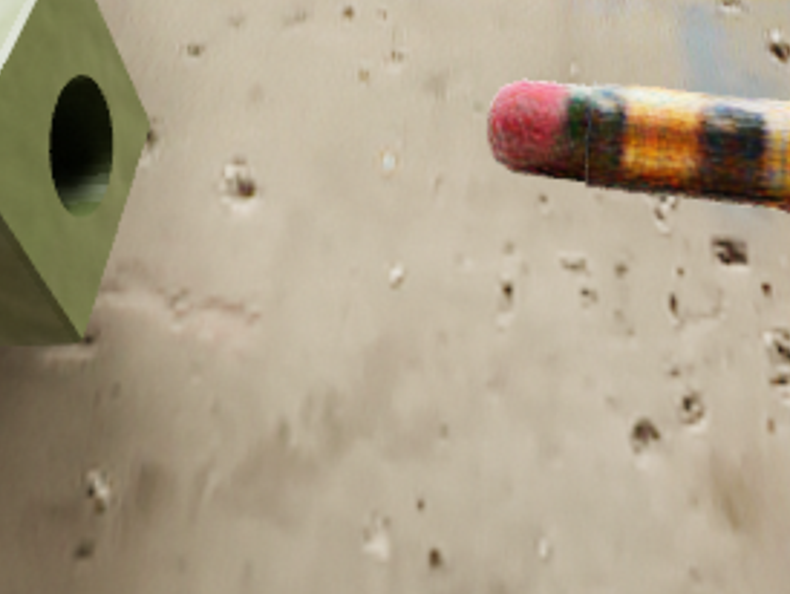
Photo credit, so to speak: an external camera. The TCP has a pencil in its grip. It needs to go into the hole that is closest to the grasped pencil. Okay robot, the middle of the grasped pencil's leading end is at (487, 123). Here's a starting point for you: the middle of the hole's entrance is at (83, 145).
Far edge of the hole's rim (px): (113, 143)
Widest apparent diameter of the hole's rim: 142 px
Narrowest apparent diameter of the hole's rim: 64 px
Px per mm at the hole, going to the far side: 5.5
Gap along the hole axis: 33.5 mm
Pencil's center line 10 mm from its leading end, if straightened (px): (617, 114)
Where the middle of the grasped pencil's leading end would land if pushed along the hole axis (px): (81, 148)
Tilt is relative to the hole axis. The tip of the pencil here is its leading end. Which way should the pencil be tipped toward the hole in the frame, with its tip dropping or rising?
dropping
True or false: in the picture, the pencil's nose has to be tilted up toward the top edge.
False
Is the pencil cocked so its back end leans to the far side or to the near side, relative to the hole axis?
Near side
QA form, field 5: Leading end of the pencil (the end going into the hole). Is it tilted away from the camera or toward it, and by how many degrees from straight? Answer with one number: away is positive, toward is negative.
7.0°
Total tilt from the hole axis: 12.0°
